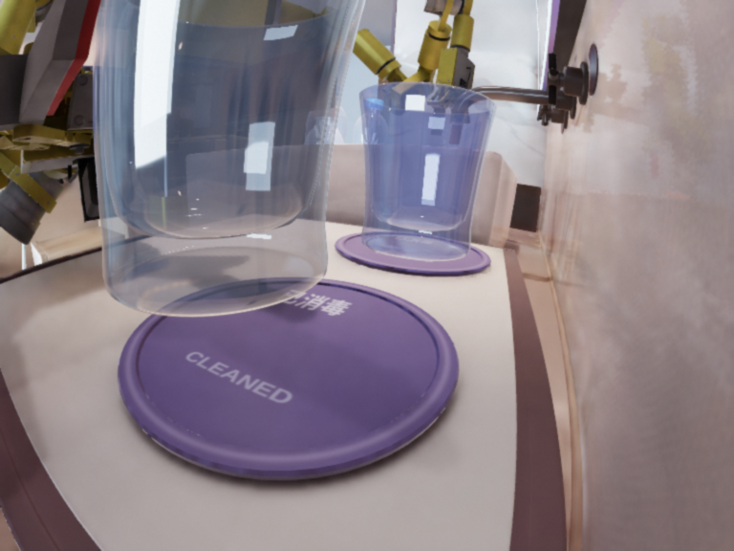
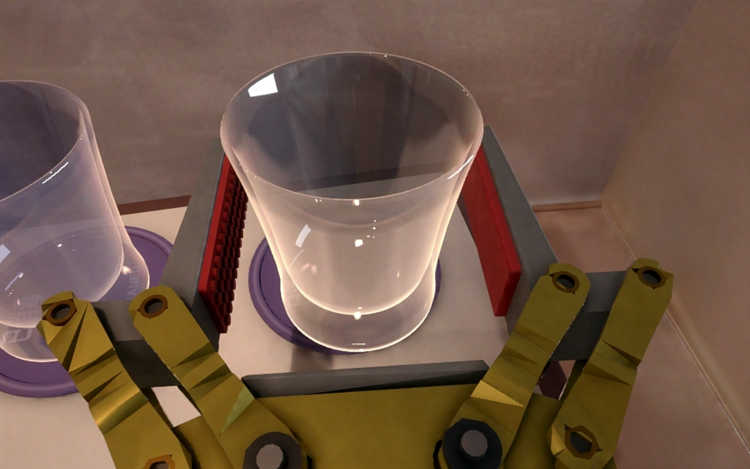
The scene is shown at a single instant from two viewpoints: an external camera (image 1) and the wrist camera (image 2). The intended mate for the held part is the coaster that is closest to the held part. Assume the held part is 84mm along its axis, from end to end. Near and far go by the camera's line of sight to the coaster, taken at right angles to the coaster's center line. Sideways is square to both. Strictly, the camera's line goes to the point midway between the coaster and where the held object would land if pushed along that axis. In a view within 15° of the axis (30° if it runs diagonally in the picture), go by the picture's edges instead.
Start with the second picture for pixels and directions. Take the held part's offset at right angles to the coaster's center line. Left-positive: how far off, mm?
-5.3 mm
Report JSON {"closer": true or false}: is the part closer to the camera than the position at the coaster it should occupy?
{"closer": true}
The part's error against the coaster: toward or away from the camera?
Toward
